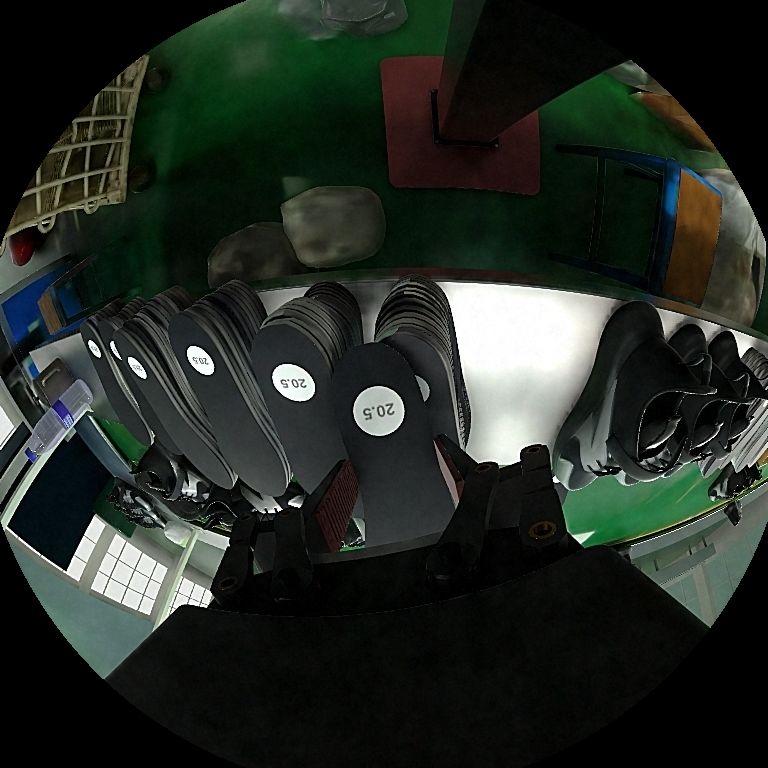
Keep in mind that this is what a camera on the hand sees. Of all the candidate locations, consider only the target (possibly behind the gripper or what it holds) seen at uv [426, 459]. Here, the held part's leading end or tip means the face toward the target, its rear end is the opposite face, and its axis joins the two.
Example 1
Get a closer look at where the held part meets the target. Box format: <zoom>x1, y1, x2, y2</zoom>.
<zoom>160, 180, 610, 630</zoom>
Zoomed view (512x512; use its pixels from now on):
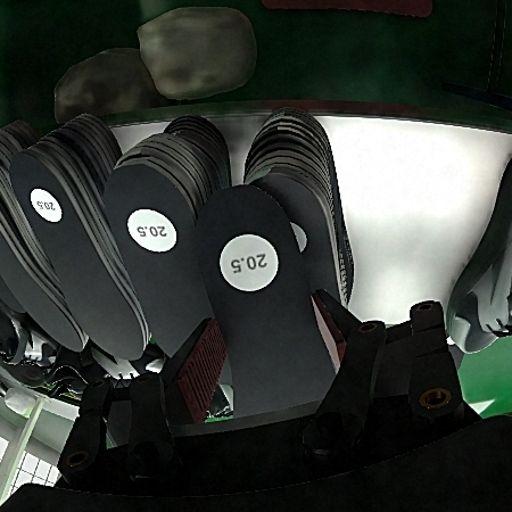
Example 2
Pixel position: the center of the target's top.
[302, 317]
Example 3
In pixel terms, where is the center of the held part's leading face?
[283, 372]
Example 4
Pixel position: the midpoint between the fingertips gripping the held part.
[268, 323]
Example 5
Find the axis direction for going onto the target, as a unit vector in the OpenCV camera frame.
[0.12, -0.61, 0.79]
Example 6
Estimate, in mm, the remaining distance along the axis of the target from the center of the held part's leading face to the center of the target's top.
48.8 mm
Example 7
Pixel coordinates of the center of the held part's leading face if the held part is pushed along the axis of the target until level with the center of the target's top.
[287, 311]
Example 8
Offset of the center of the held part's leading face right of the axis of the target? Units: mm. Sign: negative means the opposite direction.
-10.9
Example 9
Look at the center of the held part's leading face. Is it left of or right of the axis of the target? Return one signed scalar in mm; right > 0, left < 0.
-10.9
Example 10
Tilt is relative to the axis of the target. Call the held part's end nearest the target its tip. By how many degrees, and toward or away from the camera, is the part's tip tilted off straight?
26.8 degrees, away from the camera.
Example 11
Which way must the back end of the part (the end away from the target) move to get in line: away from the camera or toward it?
Away from the camera
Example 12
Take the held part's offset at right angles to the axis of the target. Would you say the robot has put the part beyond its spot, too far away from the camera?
No
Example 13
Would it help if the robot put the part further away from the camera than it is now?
Yes
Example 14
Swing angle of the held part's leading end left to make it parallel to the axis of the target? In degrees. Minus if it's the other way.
-7.4
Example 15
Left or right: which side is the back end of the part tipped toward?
Right
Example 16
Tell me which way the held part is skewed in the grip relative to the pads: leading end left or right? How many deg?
Hard to tell from this view: probably between 30.0° left and 6.0° right. I'd look again from closer, or from another side.
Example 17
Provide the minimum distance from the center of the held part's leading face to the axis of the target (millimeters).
13.1
